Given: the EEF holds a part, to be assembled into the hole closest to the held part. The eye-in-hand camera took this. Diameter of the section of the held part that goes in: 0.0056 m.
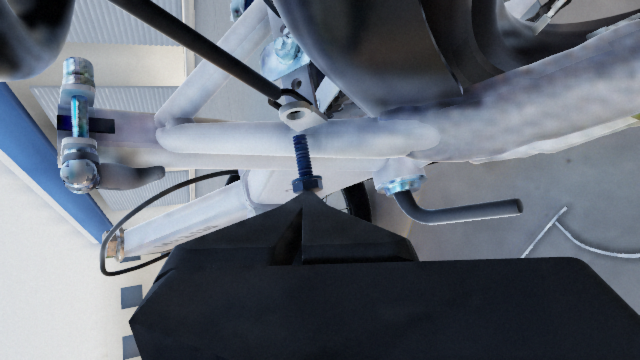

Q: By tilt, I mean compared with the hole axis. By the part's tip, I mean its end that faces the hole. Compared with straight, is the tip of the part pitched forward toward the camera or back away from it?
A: The tip is pitched forward toward the camera.
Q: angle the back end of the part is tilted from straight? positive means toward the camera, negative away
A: -4°
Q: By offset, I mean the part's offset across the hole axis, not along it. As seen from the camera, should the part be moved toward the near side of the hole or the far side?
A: near
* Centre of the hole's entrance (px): [295, 115]
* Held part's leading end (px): [299, 136]
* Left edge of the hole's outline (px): [286, 117]
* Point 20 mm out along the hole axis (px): [304, 165]
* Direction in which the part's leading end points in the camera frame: [-0.17, -0.96, 0.20]
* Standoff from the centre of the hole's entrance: 6.1 mm
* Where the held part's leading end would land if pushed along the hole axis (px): [296, 122]
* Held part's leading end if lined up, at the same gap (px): [298, 130]
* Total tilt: 4°
